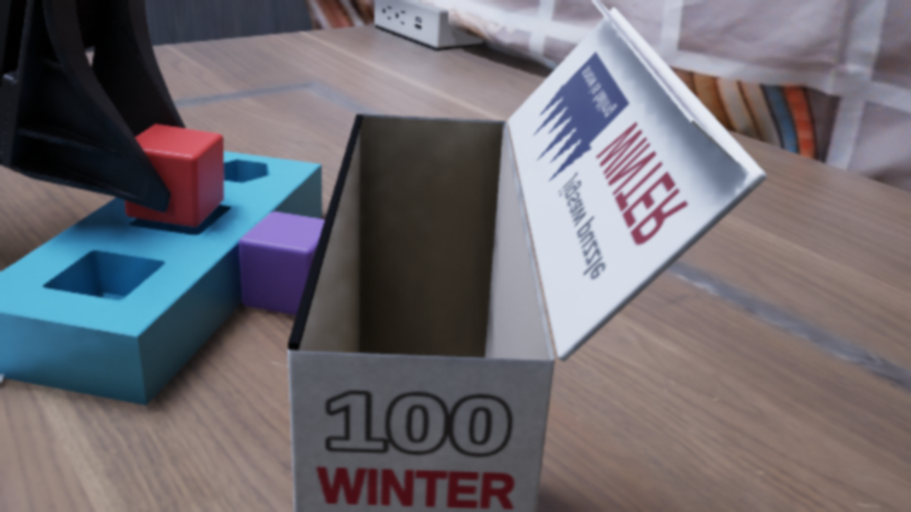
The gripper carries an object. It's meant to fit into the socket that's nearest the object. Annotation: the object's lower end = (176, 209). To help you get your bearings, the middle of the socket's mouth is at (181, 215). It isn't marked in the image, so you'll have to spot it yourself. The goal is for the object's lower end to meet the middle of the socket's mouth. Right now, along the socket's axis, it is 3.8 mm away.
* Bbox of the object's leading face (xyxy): [124, 190, 225, 229]
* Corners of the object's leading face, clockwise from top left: (124, 217), (157, 190), (225, 200), (197, 229)
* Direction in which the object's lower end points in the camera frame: [-0.11, 0.89, 0.45]
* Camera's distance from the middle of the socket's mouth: 51.5 cm
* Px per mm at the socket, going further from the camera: 0.7
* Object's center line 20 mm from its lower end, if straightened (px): (173, 175)
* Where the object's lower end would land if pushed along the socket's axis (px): (177, 215)
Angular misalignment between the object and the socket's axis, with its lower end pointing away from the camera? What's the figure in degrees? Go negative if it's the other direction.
1
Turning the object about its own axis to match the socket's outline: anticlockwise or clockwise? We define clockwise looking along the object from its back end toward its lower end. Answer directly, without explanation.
Clockwise
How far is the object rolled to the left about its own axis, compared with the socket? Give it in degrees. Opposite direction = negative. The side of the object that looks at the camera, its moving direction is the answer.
-5
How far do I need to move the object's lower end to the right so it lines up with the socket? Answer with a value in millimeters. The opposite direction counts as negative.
2.3
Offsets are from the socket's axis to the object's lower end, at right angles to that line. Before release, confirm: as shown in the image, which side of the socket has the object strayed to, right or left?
Left
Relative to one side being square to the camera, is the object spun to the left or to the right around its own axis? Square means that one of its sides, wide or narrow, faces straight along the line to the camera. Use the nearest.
Left
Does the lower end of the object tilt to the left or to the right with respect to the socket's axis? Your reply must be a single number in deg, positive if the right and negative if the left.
-3
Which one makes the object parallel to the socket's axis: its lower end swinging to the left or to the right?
Right
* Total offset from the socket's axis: 2.5 mm
